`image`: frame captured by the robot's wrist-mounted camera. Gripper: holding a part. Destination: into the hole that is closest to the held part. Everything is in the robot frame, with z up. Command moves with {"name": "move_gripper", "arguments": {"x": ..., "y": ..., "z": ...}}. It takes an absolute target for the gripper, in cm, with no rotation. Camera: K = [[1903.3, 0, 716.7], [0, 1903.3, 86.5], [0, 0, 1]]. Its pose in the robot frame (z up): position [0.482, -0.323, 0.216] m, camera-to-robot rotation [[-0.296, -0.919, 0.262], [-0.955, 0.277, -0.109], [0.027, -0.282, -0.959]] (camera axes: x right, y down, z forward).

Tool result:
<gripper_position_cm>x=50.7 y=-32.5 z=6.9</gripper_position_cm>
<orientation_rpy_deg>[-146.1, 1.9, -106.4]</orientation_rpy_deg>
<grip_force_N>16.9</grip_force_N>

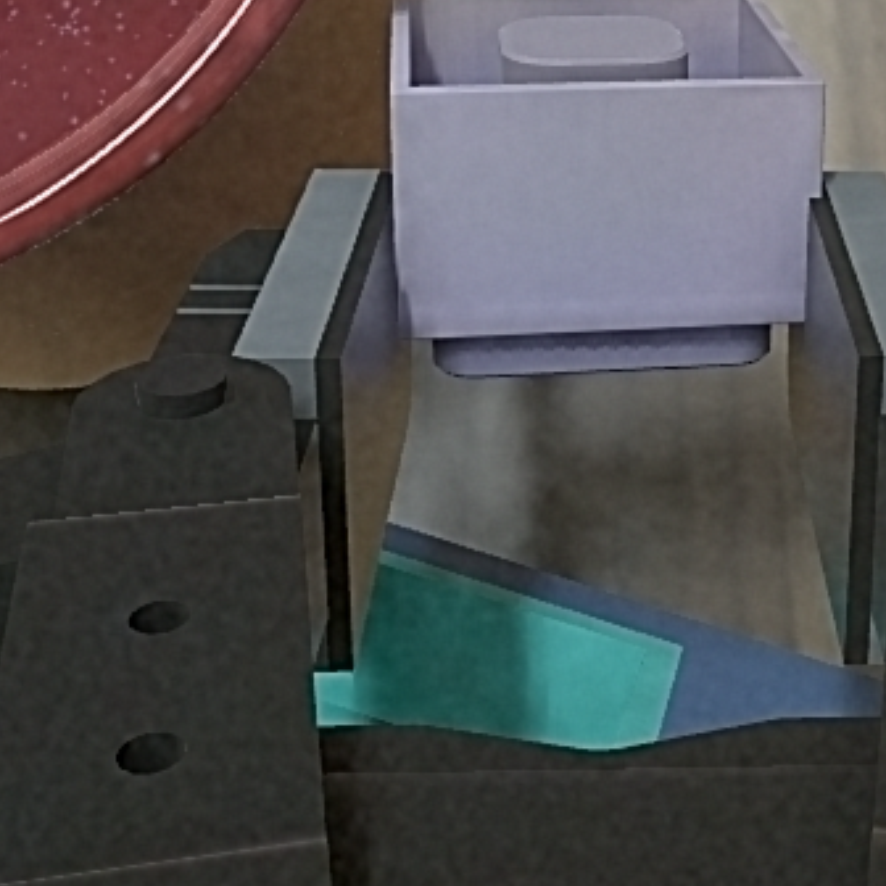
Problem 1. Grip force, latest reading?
16.9 N
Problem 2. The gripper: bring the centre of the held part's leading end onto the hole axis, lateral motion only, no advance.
{"name": "move_gripper", "arguments": {"x": 50.7, "y": -32.1, "z": 7.5}}
